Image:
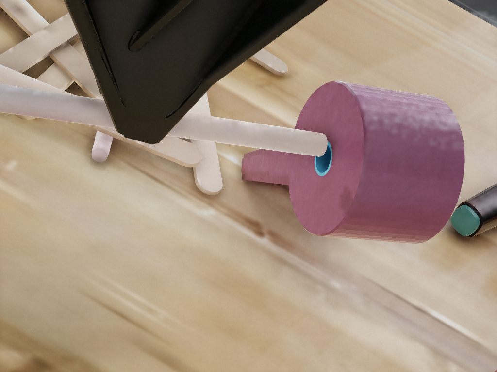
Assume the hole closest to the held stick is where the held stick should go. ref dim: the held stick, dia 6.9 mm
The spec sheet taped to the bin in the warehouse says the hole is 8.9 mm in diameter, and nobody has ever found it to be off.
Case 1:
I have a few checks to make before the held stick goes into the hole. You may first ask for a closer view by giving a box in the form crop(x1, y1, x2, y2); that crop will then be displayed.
crop(200, 90, 370, 260)
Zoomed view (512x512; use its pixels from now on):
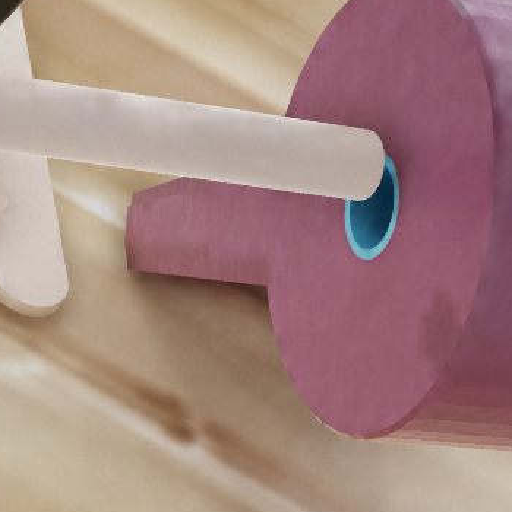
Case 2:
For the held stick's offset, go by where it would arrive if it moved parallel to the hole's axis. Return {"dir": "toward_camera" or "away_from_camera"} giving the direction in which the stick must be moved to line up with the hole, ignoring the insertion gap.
{"dir": "away_from_camera"}
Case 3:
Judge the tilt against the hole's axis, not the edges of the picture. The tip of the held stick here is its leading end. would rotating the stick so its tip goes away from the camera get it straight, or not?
no
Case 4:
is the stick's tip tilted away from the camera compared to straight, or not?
yes
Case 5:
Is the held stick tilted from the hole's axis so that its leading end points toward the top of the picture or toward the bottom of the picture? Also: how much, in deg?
down, 1.0°
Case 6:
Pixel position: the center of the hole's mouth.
[371, 205]
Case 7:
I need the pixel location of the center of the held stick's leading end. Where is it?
[367, 165]
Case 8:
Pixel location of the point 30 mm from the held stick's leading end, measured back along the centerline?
[90, 125]
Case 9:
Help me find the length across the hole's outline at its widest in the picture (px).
91 px
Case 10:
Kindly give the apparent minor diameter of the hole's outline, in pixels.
44 px
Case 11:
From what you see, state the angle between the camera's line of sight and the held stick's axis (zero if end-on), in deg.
59.6°
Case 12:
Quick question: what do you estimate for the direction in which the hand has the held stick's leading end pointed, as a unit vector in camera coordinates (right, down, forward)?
[0.89, 0.11, 0.44]
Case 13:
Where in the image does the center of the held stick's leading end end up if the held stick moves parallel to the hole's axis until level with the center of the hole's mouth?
[393, 169]
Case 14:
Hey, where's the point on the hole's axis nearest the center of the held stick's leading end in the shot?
[346, 202]
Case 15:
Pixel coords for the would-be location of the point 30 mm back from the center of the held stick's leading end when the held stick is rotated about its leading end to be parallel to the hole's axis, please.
[86, 130]
